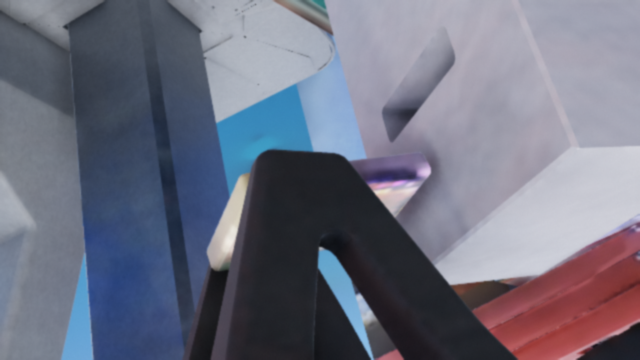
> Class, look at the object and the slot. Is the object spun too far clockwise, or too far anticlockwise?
anticlockwise
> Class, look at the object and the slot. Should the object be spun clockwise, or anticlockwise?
clockwise
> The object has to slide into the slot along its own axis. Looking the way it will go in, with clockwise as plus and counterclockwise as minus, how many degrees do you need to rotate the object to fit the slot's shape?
+6°
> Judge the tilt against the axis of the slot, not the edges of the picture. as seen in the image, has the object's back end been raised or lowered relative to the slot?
it's been lowered.
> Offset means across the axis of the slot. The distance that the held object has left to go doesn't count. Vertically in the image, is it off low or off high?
Low
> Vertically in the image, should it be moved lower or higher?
Higher
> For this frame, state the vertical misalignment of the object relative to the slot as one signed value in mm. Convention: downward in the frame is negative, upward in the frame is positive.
-19.6 mm
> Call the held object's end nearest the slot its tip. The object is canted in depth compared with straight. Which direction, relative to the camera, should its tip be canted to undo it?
Toward the camera
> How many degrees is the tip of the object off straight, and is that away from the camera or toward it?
7°, away from the camera
